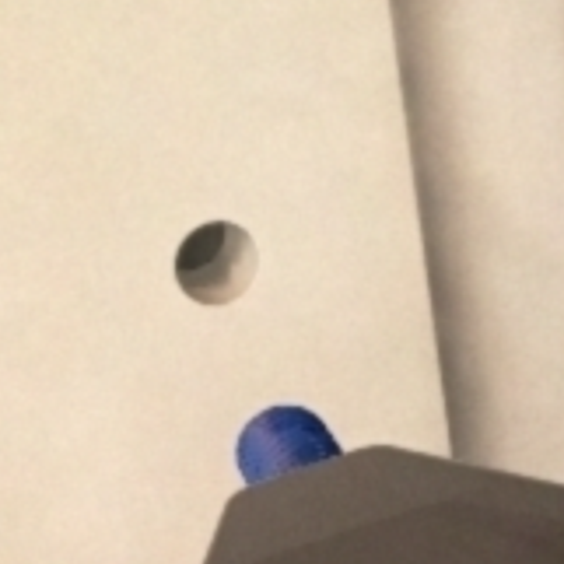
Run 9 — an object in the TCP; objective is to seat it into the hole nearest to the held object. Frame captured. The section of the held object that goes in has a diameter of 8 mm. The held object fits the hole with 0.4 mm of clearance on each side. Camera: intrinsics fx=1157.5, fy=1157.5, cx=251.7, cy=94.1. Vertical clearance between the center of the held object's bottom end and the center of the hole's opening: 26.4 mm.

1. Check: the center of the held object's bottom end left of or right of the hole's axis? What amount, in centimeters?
left, 0.1 cm
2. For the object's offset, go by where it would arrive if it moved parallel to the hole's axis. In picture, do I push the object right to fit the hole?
Yes
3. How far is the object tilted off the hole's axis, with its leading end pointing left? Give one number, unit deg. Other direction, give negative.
-3
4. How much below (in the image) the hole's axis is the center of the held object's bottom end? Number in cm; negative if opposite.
0.8
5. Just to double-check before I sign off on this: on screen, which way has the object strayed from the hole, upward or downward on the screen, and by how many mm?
Downward, 8 mm
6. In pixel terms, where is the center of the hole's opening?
(217, 264)
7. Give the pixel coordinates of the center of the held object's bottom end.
(281, 446)
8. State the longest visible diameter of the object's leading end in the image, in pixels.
96 px
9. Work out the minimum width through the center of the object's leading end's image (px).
84 px
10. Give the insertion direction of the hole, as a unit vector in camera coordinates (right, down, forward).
[-0.28, -0.13, 0.95]
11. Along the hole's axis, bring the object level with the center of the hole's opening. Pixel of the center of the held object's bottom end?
(205, 341)
